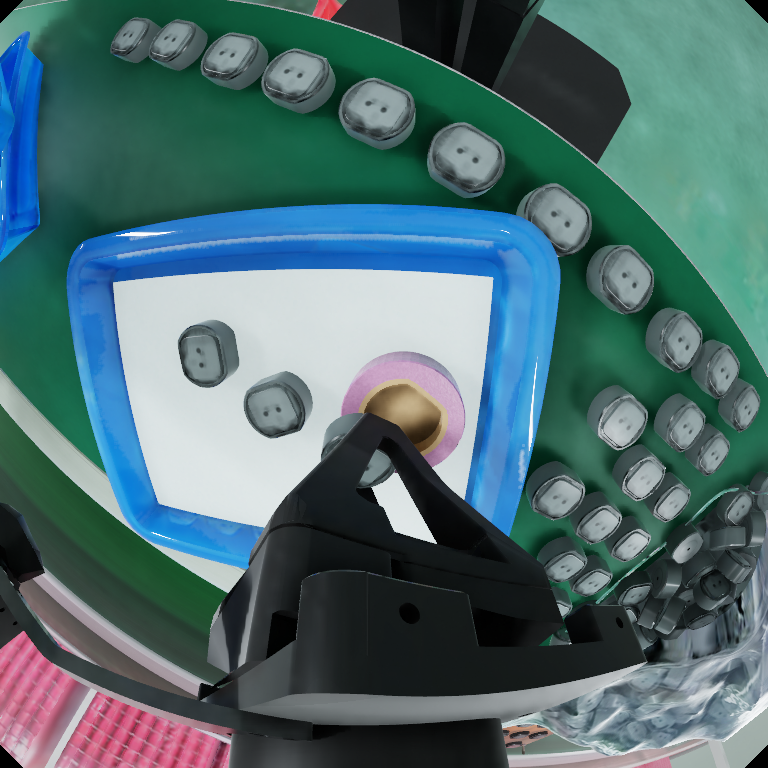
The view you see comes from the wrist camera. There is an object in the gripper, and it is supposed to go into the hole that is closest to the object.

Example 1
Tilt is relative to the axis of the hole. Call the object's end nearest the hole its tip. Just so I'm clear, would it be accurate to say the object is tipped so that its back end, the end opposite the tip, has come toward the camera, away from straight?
No

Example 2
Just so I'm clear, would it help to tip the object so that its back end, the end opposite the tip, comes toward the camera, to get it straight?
Yes

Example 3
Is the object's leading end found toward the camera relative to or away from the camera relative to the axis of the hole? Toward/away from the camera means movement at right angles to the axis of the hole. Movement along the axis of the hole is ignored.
Away

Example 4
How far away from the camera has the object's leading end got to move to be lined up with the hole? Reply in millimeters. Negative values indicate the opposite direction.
-9.9

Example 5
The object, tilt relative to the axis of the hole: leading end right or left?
Left

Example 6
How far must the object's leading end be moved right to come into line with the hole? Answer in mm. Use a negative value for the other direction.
14.7

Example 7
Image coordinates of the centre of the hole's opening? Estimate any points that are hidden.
(402, 421)

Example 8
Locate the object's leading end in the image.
(359, 440)

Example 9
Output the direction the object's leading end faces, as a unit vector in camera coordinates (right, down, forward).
[-0.03, -0.50, 0.86]

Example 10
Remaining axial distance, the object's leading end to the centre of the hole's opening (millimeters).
4.1 mm

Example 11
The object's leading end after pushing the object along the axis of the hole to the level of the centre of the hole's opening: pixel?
(361, 435)
